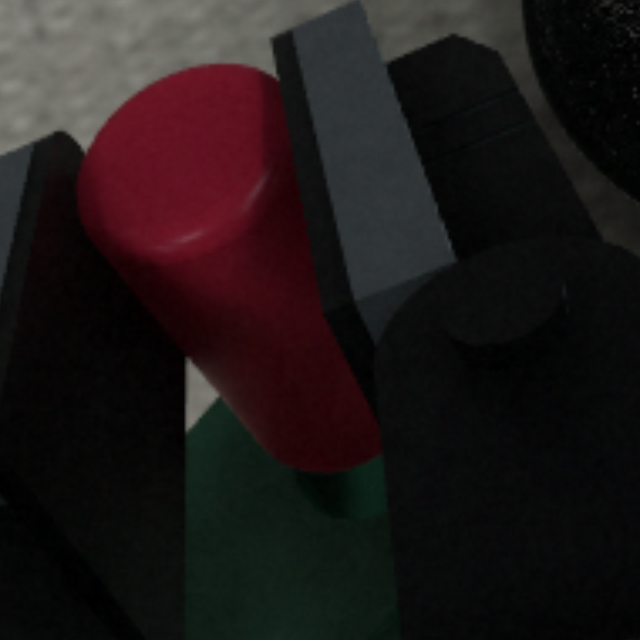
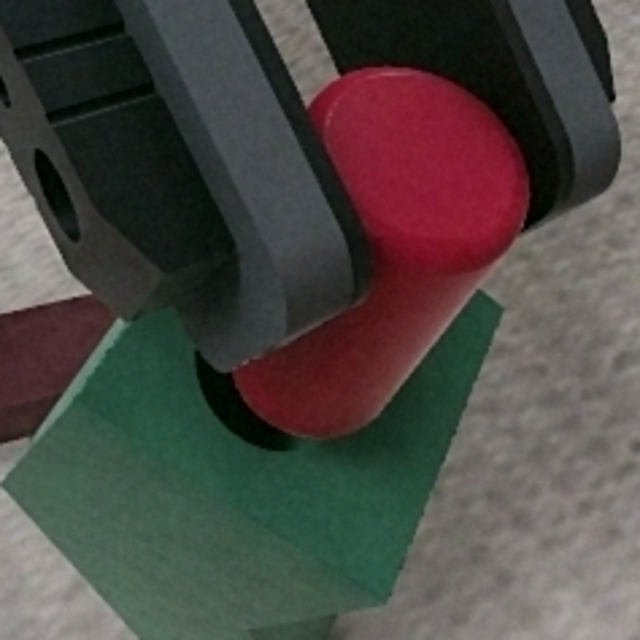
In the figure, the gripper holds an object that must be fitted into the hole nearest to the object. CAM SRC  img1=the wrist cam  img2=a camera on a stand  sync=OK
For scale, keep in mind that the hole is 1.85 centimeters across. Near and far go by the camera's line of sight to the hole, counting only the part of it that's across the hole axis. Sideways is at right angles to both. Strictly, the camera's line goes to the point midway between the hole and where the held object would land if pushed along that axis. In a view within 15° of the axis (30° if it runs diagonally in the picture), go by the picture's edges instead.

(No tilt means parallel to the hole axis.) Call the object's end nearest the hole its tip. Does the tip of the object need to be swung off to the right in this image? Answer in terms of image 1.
Yes.

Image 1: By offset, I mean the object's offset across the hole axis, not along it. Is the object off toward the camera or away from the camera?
away from the camera

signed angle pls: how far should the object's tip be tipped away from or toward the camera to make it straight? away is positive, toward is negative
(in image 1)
-14°

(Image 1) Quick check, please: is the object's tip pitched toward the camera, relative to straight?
No
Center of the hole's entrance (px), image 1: [378, 433]
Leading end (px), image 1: [341, 393]
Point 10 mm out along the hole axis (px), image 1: [322, 369]
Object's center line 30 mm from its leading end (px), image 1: [205, 189]
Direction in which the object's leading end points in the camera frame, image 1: [0.38, 0.51, 0.78]
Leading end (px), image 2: [310, 363]
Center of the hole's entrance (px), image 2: [277, 368]
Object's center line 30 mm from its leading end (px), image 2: [402, 193]
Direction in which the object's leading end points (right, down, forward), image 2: [-0.31, 0.41, 0.86]
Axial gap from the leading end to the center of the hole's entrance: 5 mm
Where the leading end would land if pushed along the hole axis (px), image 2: [288, 378]
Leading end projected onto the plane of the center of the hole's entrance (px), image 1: [369, 424]

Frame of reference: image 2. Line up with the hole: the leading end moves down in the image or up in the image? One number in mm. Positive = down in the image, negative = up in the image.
-2

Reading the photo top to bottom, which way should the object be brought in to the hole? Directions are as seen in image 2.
Toward the top
